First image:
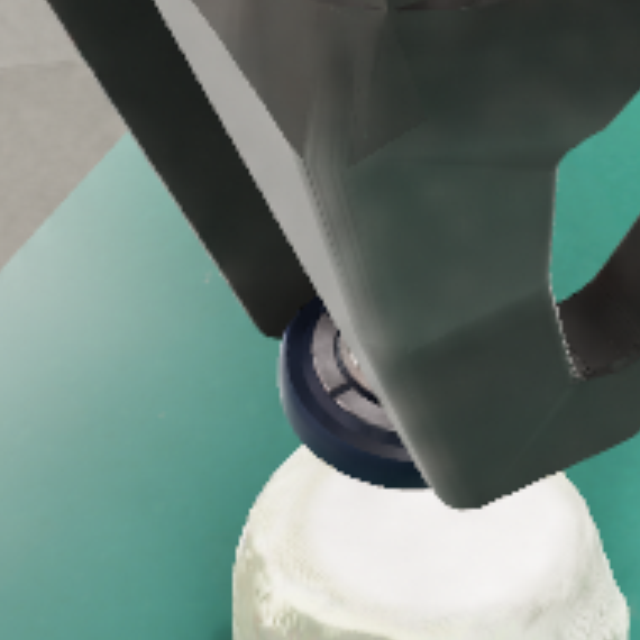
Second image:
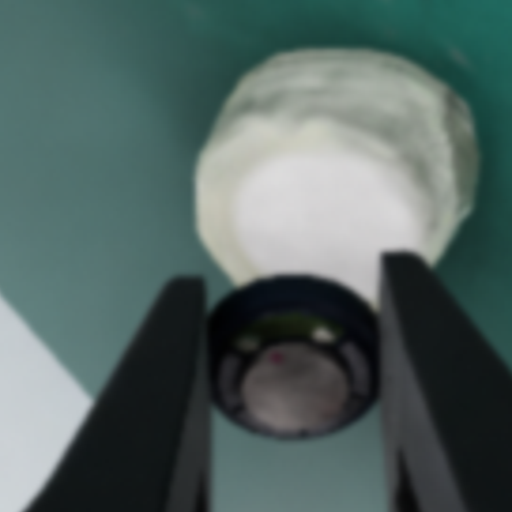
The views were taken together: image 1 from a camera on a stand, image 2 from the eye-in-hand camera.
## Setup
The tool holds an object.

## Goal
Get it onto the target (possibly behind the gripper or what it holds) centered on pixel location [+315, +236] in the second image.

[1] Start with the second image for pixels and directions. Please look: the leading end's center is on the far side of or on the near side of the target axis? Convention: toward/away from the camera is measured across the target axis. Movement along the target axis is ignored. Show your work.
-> The second image: leading end at (292, 346), target at (315, 236)
The first image: leading end at (405, 389), target at (424, 515)
Let g be the gap along the axis, d the offset away from the second image's camera, and s the offset to the right in the second image
s ≈ 0.8 mm
In the second image it looks 9.3 mm out along the axis: 0.65 g + 0.76 d = 9.3
In the first image it looks 8.0 mm out along the axis: 0.72 g - 0.23 d - 0.66 s = 8.0
Solving: g = 12.4 mm, d = 1.7 mm
Final answer: far side
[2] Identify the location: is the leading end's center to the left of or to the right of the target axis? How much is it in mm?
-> right, 0.8 mm
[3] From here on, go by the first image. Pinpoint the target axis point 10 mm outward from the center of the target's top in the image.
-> (425, 404)
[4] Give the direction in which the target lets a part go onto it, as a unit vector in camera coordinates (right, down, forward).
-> [-0.13, 0.78, 0.62]
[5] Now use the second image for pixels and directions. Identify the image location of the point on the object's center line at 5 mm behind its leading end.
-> (294, 391)
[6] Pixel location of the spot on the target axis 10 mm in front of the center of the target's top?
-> (293, 310)
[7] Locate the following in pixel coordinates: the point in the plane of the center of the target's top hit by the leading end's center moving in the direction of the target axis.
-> (319, 252)
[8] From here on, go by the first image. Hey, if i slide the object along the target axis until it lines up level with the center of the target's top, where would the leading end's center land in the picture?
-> (404, 528)
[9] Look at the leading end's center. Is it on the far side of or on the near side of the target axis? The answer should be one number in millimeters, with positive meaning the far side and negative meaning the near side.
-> -1.3
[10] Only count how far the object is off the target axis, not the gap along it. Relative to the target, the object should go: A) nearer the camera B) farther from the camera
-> B
